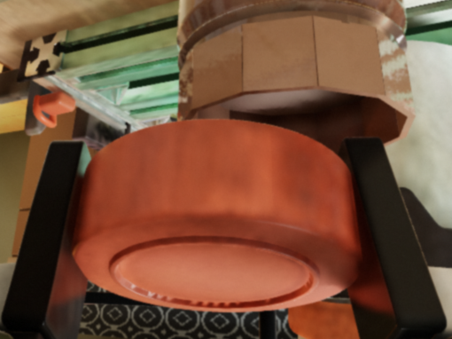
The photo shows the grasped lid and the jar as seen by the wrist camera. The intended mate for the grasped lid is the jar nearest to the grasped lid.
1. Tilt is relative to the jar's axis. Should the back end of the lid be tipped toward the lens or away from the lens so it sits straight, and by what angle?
Away from the lens, 15°

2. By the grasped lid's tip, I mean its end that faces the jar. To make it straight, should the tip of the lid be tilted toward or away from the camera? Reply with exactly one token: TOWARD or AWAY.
TOWARD

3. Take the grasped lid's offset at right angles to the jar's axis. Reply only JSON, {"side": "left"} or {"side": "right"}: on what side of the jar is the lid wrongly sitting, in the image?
{"side": "left"}

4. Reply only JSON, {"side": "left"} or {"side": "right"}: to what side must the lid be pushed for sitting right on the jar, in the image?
{"side": "right"}

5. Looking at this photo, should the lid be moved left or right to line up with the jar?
It should be moved right.
